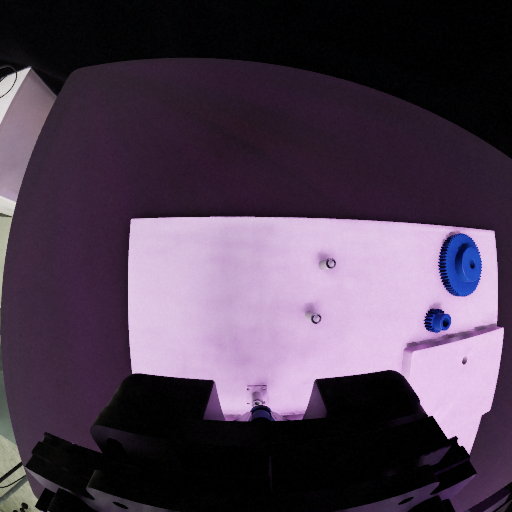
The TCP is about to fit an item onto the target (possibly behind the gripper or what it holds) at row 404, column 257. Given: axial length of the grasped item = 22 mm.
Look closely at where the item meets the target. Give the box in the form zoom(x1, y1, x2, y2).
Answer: zoom(210, 360, 310, 460)
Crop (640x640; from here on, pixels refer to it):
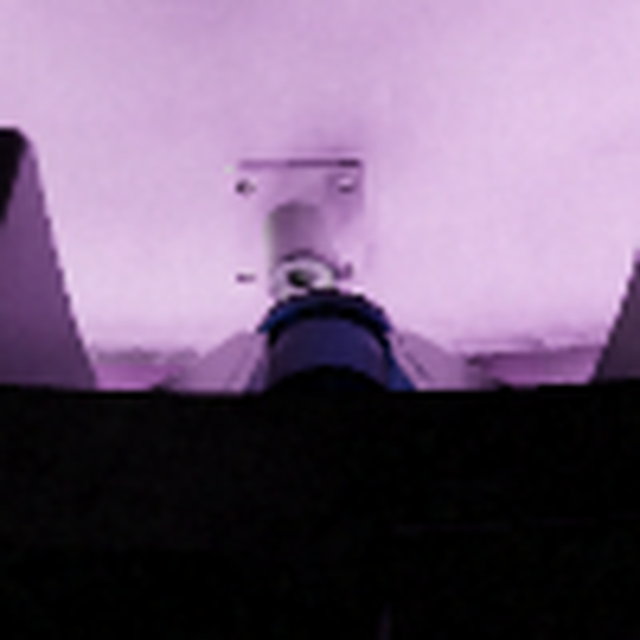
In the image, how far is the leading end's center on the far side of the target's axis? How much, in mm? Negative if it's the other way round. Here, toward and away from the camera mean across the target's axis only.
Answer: -6
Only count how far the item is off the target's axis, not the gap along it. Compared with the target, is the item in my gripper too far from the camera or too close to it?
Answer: It's too close to the camera.
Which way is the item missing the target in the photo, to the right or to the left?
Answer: It's missing it to the right.
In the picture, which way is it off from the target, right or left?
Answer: right
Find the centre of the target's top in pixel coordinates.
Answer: [303, 284]
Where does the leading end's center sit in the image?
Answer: [325, 344]
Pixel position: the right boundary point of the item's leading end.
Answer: [398, 336]
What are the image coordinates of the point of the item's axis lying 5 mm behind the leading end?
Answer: [326, 370]
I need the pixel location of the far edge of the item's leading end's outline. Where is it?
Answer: [334, 400]
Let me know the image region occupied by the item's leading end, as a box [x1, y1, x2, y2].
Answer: [253, 285, 398, 401]
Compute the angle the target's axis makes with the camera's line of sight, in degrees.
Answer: 27
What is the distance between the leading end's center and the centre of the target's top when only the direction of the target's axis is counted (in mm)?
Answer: 26
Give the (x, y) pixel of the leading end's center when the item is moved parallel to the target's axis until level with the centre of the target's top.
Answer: [308, 235]
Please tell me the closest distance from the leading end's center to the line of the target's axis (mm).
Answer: 7
